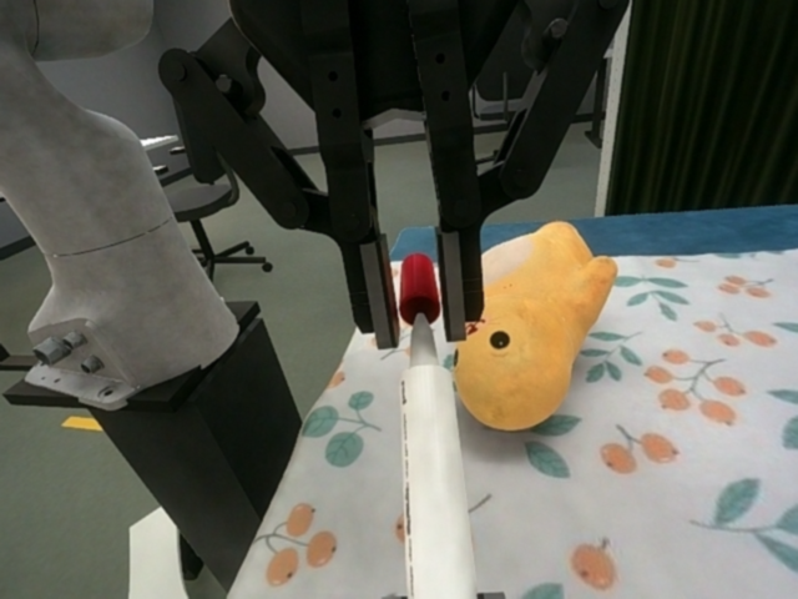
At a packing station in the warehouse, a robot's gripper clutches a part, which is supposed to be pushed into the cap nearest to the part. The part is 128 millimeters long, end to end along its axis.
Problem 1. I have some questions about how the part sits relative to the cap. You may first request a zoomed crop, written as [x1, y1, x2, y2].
[370, 250, 500, 380]
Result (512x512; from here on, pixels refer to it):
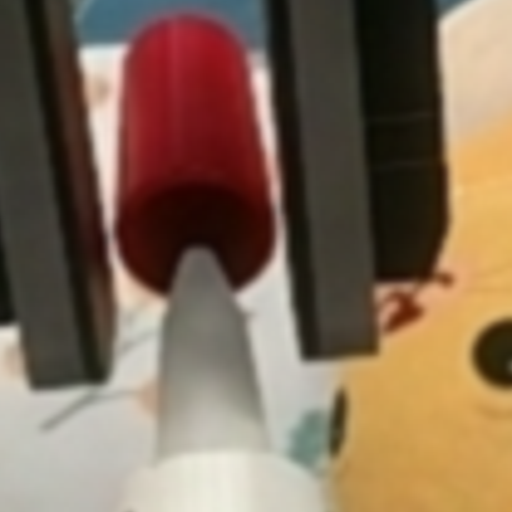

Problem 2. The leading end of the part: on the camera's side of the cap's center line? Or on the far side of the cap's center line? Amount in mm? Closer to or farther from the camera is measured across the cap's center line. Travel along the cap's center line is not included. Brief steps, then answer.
Leading end at (197, 255), cap at (196, 242)
Gap along the axis ≈ 3.0 mm
Pushed straight in, it lands at (196, 238)
Its miss has a component of 4.0 px towards the camera
Scale that way ≈ 8.45 px/mm
Offset = 4.0 / 8.45 = 0.5 mm
Answer: 0.5 mm to the camera's side

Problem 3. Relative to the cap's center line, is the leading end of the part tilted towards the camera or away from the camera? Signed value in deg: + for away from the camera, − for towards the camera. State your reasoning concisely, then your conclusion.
If it were straight, the part would be seen about 34° from end-on
It's seen about 55° from end-on
Its back end leans 55 - 34 = 21° away from the camera, so its leading end points towards the camera
Answer: -21

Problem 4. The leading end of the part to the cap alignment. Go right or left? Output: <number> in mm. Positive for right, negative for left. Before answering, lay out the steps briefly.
Leading end at (197, 255), cap at (196, 242)
Gap along the axis ≈ 3.0 mm
Pushed straight in, it lands at (196, 238)
Its miss has a component of 0.6 px right
Scale that way ≈ 10.22 px/mm
Offset = 0.6 / 10.22 = 0.1 mm
Answer: -0.1

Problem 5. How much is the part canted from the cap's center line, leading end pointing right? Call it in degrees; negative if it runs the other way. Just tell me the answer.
-1

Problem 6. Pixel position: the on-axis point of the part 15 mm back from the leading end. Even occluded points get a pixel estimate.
(208, 388)

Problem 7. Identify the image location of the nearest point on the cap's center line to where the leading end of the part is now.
(197, 259)
